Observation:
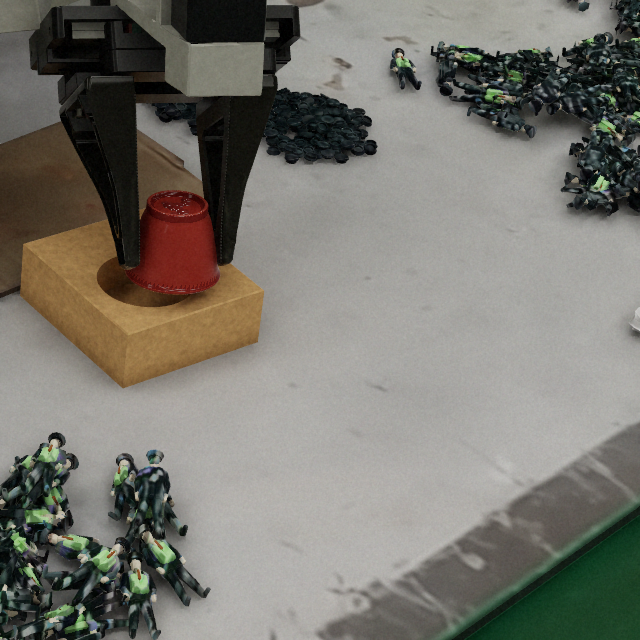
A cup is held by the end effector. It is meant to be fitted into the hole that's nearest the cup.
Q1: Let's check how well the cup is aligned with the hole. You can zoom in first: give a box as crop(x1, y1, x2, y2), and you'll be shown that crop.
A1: crop(30, 100, 300, 370)
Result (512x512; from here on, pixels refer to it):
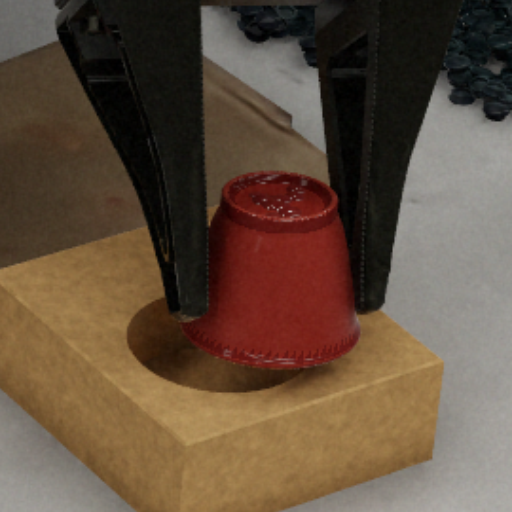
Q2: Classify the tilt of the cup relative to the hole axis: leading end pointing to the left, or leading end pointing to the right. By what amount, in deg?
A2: 1° right
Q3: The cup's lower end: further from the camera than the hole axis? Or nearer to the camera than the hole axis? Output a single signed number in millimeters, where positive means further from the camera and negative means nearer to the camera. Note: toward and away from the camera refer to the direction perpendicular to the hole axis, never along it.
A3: -2
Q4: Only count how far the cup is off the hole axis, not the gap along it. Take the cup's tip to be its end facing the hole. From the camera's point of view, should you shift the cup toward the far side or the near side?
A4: The far side
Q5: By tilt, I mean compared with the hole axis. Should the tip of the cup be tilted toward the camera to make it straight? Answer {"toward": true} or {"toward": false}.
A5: {"toward": false}
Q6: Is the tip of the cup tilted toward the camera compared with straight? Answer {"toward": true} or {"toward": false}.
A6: {"toward": true}
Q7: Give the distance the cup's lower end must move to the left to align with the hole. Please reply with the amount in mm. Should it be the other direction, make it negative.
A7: 10
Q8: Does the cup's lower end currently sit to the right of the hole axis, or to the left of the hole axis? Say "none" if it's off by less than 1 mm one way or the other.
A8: Right
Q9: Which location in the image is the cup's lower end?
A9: [270, 329]
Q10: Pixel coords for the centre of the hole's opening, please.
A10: [220, 340]
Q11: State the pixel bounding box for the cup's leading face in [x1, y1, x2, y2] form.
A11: [180, 289, 360, 370]
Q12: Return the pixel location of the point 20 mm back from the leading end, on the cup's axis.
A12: [276, 244]
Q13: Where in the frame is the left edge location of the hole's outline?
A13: [126, 331]
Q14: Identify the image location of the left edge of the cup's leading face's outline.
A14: [179, 322]
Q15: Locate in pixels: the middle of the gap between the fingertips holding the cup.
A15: [278, 314]
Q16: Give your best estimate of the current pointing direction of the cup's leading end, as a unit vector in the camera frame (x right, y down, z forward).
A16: [-0.09, 0.89, 0.46]
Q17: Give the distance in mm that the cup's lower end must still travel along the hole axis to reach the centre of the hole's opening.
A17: 5 mm
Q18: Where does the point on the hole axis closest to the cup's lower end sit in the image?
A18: [222, 319]
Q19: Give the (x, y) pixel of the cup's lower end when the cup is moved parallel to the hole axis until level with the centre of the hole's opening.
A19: [268, 350]
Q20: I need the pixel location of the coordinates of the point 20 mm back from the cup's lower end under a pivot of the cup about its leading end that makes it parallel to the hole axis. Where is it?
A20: [278, 250]
